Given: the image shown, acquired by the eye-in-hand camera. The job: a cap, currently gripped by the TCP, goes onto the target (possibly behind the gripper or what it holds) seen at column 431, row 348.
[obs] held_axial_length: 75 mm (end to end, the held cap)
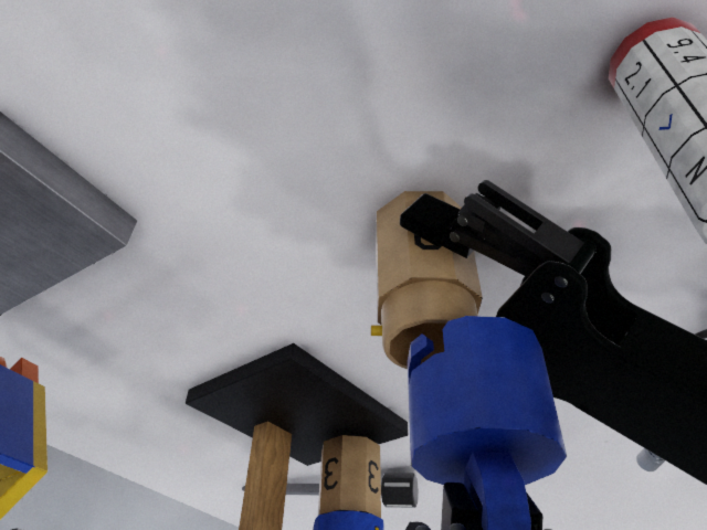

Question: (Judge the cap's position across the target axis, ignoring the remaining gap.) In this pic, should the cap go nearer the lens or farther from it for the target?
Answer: Farther
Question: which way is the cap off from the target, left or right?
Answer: right
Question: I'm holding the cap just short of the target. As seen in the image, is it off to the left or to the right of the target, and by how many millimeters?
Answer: To the right, 15.2 mm
